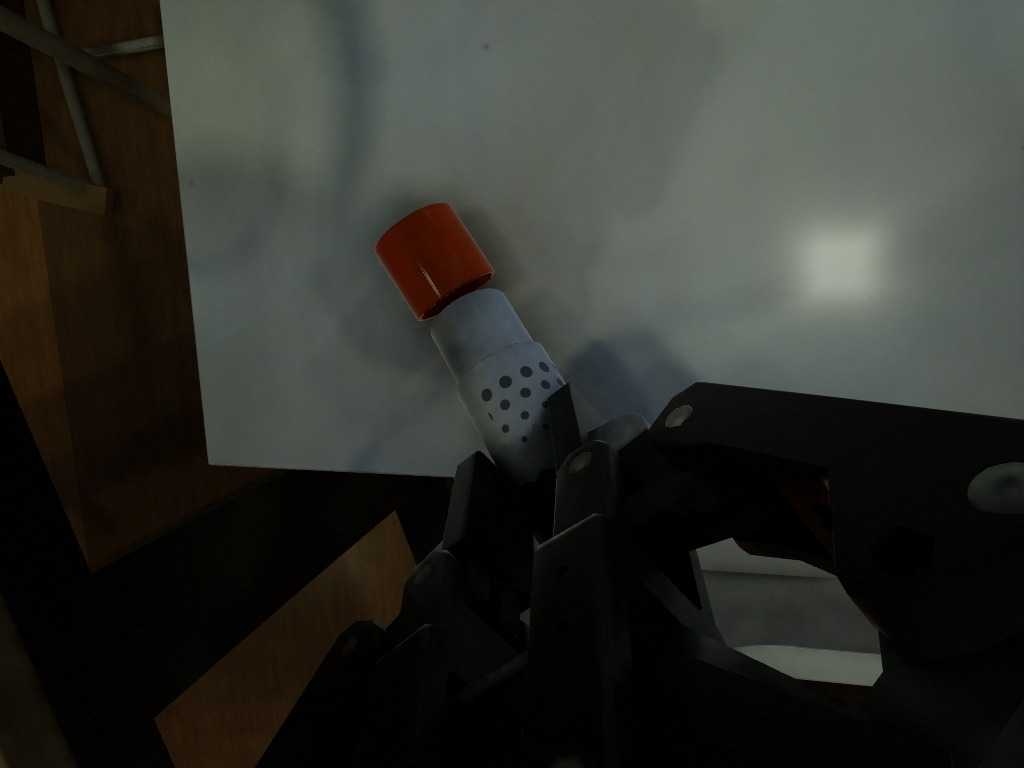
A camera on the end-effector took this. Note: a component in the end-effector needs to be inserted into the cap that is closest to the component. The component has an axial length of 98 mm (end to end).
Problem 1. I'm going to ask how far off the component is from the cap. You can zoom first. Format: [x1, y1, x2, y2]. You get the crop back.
[300, 120, 640, 460]
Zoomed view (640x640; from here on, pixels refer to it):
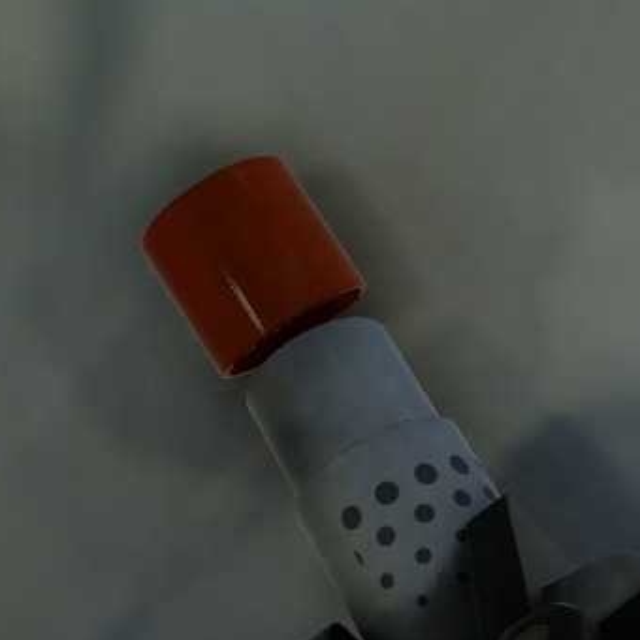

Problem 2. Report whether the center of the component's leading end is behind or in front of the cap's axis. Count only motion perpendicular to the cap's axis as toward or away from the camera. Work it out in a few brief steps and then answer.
Leading end at (317, 369), cap at (295, 332)
Gap along the axis ≈ 7.7 mm
Pushed straight in, it lands at (289, 326)
Its miss has a component of 9.0 px toward the viewer
Scale that way ≈ 0.94 px/mm
Offset = 9.0 / 0.94 = 9.6 mm
Answer: In front

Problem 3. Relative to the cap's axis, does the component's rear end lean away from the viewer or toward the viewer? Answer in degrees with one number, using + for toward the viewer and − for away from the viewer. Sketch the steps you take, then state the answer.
If it were straight, the component would be seen about 84° from end-on
It's seen about 63° from end-on
Its rear end leans 84 - 63 = 21° toward the viewer, so its leading end points away from the viewer
Answer: +21

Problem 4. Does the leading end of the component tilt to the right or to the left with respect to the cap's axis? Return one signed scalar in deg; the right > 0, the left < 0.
+3
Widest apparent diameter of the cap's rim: 157 px
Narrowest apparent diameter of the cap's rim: 22 px
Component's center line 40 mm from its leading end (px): (447, 593)
